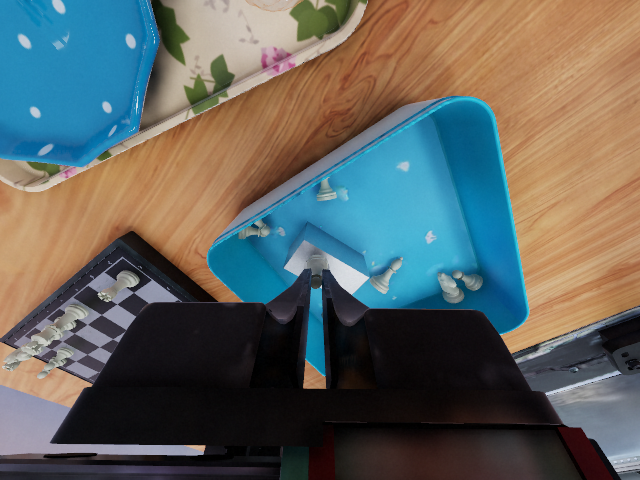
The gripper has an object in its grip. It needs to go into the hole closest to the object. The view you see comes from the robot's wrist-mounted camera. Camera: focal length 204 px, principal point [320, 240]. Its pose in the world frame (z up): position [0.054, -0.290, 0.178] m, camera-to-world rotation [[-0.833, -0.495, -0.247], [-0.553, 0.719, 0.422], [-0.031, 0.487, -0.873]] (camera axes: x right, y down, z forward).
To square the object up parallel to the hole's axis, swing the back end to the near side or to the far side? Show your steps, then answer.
Leading end at [317, 261]
20 mm back along its center line: [315, 282]
If it were straight, that would be at [316, 278]
The difference has a component of 4.1 px to the far side
At about 1.11 px/mm, that's 4.1 / 1.11 = 3.7 mm
Its back end leans asin(3.7 / 20) = 11° that way, so its leading end points to the near side
So: Near side

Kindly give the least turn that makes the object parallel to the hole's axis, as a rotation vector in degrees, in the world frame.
[9, 5, 0]

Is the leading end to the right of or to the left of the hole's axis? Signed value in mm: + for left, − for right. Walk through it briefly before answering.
Leading end at [317, 261], hole at [316, 268]
Gap along the axis ≈ 4.1 mm
Pushed straight in, it lands at [317, 258]
Its miss has a component of 0.6 px right
Scale that way ≈ 1.24 px/mm
Offset = 0.6 / 1.24 = 0.5 mm
So: -0.5

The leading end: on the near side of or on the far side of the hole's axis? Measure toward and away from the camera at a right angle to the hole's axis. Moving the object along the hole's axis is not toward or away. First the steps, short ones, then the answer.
Leading end at [317, 261], hole at [316, 268]
Gap along the axis ≈ 4.1 mm
Pushed straight in, it lands at [317, 258]
Its miss has a component of 9.1 px to the near side
Scale that way ≈ 1.01 px/mm
Offset = 9.1 / 1.01 = 9.0 mm
So: Near side

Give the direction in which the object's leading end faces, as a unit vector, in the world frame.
[0.08, -0.16, -0.98]

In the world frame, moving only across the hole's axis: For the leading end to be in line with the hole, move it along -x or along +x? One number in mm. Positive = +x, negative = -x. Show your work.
Move right ≈ -0.5 mm, along [-0.87, -0.50, 0.00]
Move to the far side ≈ 9.0 mm, along [-0.50, 0.87, 0.00]
x: -0.5 × -0.87 + 9.0 × -0.5 = -4.1 mm
So: -4.1

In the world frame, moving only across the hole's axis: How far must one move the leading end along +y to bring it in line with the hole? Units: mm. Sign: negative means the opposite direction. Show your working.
Move right ≈ -0.5 mm, along [-0.87, -0.50, 0.00]
Move to the far side ≈ 9.0 mm, along [-0.50, 0.87, 0.00]
y: -0.5 × -0.5 + 9.0 × 0.87 = 8.1 mm
So: +8.1

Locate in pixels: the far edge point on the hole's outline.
[315, 278]

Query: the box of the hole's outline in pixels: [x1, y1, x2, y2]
[303, 257, 329, 278]

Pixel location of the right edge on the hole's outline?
[329, 268]

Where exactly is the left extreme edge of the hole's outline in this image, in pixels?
[303, 267]
